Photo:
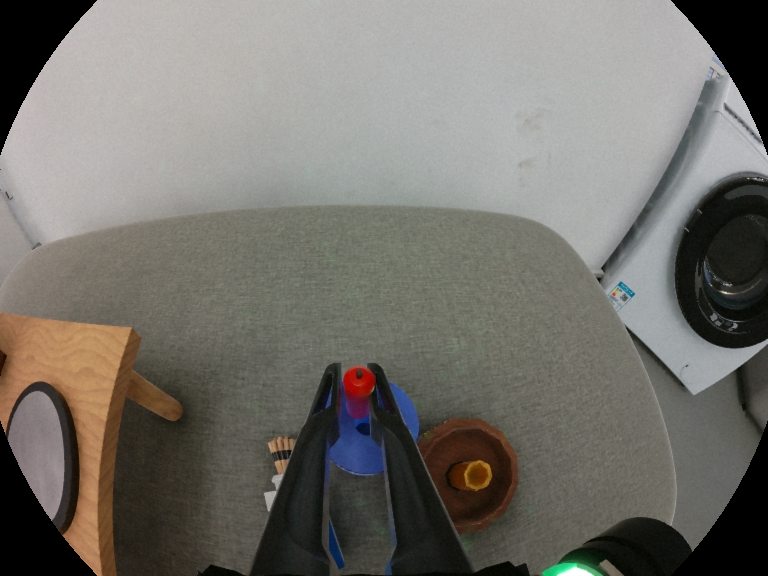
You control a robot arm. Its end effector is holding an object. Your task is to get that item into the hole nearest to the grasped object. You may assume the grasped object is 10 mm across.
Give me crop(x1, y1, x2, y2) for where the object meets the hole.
crop(300, 360, 400, 460)
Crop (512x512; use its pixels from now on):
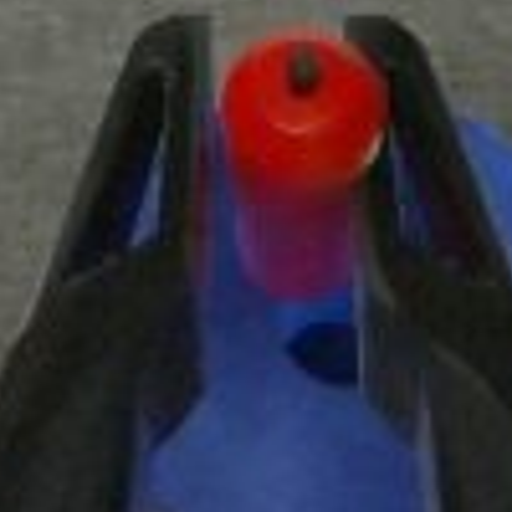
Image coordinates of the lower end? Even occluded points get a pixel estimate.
(299, 246)
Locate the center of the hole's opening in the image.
(345, 324)
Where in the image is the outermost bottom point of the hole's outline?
(344, 386)
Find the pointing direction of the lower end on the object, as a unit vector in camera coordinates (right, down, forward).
[-0.09, 0.63, 0.77]
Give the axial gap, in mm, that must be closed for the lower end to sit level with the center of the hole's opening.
Can't tell exactly from nearly end-on: about 0 to 12 mm. A look from the side would help.
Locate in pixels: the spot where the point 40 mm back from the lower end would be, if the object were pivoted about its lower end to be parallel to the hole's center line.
(314, 77)
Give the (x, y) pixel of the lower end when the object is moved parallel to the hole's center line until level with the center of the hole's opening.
(299, 253)
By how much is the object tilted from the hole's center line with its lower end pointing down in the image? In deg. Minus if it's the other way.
0
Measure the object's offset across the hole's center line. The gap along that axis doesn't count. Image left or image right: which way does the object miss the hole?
Image left
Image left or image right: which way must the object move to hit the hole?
Image right
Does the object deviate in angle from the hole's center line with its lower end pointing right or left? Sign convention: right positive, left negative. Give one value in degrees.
1
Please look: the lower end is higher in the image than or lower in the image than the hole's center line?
Higher
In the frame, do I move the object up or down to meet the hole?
down
